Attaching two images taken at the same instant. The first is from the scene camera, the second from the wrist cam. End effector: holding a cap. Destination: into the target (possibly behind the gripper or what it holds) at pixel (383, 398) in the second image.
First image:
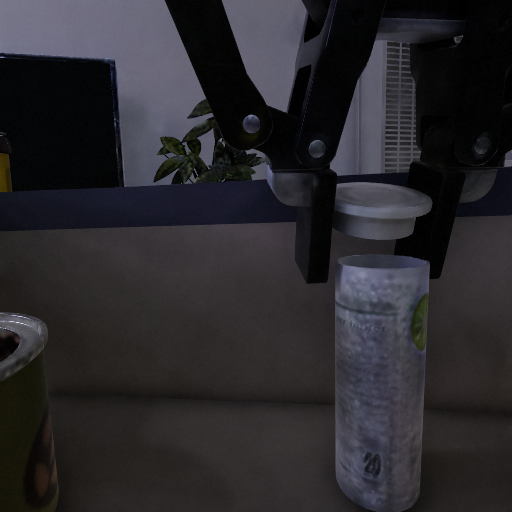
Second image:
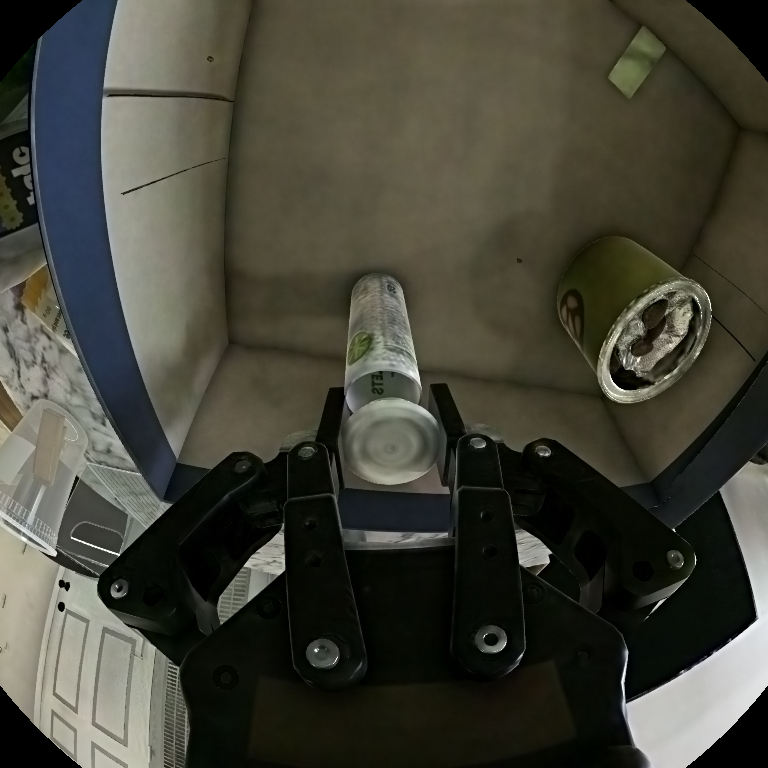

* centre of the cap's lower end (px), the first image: (370, 225)
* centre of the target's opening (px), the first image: (380, 261)
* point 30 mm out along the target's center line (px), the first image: (382, 169)
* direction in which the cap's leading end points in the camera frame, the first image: [-0.01, 0.91, 0.41]
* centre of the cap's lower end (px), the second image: (390, 430)
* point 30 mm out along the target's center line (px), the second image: (387, 465)
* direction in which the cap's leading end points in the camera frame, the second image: [-0.03, -0.46, 0.89]
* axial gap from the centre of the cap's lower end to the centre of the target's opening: 12 mm
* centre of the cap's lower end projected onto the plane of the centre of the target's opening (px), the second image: (388, 406)
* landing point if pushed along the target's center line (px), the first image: (369, 259)
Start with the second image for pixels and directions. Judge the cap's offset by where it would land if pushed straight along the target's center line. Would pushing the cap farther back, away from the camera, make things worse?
Yes
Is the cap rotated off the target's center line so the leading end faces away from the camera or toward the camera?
away
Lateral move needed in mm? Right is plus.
-2 mm
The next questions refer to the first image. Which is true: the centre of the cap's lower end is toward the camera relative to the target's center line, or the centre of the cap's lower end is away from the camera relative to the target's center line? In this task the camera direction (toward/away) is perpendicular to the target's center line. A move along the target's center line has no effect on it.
away
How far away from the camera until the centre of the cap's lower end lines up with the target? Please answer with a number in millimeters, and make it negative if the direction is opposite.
-3
